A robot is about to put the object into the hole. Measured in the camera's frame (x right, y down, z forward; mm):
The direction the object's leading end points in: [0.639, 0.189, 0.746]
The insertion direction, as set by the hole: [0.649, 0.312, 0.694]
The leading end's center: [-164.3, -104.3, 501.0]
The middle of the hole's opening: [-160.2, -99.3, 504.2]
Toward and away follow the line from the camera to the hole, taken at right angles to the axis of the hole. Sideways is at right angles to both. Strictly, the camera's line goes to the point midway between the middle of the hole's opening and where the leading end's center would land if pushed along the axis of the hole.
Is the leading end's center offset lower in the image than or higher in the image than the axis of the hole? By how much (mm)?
Higher, 3 mm
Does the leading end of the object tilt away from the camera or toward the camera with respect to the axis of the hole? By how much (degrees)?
Away, 5 degrees
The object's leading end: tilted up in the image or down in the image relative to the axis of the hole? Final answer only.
Up
